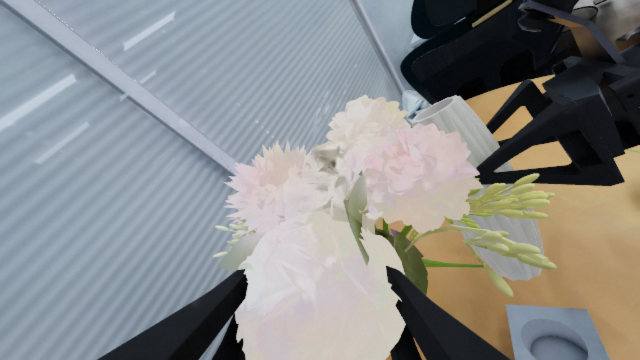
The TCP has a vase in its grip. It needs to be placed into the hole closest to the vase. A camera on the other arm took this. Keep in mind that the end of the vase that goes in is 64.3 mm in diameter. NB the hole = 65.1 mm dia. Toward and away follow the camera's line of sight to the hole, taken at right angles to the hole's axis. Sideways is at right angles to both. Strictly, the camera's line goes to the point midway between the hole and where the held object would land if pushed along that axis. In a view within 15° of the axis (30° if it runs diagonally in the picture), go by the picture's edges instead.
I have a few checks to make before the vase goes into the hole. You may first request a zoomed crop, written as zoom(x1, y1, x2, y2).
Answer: zoom(280, 0, 640, 360)
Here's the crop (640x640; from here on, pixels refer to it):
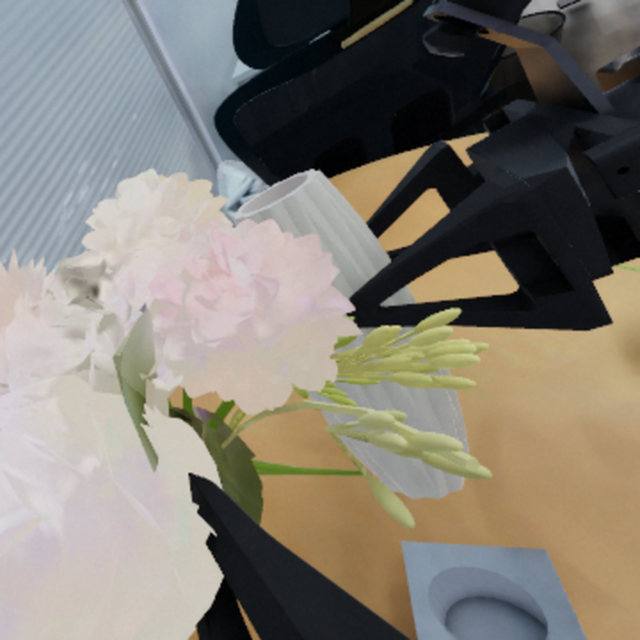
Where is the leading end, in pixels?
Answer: [419, 468]
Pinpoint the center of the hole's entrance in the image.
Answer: [482, 607]
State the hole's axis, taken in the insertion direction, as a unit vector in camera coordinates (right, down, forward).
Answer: [0.57, 0.79, 0.21]
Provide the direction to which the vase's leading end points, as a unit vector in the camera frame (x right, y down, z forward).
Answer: [0.57, 0.79, 0.21]
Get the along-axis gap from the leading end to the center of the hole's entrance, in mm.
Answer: 154 mm
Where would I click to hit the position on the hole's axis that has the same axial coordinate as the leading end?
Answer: [405, 466]
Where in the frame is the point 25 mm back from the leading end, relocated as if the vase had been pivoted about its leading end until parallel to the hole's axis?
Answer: [405, 441]
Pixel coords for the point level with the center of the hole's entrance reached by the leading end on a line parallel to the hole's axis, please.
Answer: [496, 611]
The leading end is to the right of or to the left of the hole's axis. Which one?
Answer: Right
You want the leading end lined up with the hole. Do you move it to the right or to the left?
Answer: Left
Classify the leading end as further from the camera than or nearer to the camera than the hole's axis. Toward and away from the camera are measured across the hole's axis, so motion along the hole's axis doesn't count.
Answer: Nearer
